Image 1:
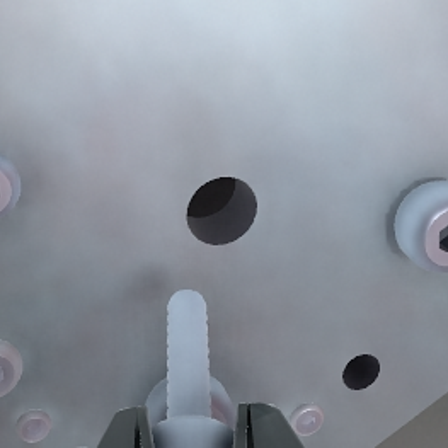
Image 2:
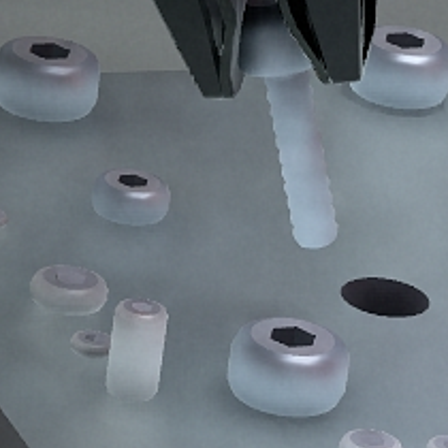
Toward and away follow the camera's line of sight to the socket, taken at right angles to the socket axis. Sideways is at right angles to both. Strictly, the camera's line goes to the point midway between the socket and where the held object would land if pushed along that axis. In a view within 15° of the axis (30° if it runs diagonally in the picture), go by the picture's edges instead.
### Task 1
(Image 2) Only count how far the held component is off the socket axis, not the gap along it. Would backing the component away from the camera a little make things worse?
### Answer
No

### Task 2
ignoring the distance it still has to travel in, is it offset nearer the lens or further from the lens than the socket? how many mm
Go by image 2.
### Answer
nearer the lens, 7 mm

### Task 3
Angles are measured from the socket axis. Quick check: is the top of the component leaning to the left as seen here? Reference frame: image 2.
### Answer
Yes.

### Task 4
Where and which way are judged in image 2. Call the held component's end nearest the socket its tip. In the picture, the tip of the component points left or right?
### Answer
right

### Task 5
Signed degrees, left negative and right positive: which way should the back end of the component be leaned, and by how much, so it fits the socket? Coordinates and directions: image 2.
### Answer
+16°

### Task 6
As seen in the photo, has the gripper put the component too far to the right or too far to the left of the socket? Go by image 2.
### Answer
It has put it too far to the left.

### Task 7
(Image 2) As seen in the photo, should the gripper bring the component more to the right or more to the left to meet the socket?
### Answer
It should bring it more to the right.

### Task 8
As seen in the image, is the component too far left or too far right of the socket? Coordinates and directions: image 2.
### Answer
Too far left

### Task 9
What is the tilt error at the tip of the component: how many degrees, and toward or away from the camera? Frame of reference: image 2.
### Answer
9° away from the camera

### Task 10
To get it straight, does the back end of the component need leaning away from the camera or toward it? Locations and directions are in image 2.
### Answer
Away from the camera
